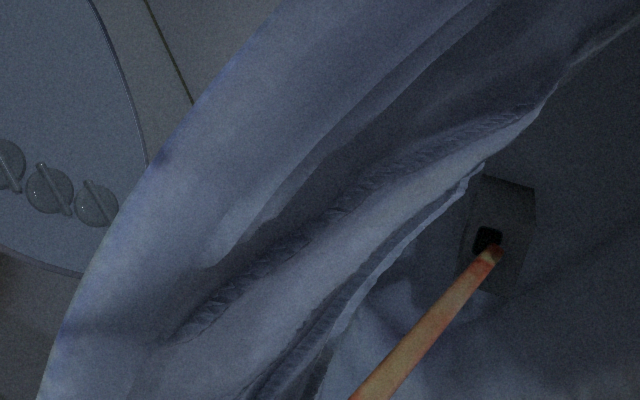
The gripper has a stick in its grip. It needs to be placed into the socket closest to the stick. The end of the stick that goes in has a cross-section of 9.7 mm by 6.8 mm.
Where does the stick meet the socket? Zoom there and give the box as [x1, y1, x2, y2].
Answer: [450, 210, 550, 310]
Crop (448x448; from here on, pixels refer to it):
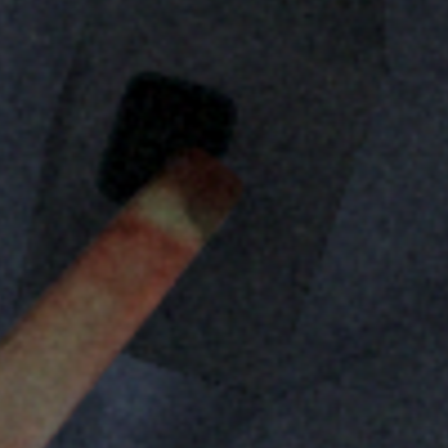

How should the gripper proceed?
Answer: Tilt the stick's rear end 12 deg to the right and 5 deg further from the camera, pivoting on its leading end. Roll it 16 deg anticlockwise, as seen from its rear end. Shift the stick 3.5 mm to the left and 1.4 mm nearer to the camera. Then slide it straight in.
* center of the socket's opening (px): [165, 147]
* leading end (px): [203, 181]
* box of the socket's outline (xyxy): [97, 74, 235, 220]
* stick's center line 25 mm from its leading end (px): [130, 268]
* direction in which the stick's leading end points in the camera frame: [0.45, -0.22, 0.86]
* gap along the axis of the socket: 3.4 mm
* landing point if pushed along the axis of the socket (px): [204, 165]
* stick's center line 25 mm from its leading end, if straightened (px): [193, 303]
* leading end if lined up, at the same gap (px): [164, 162]
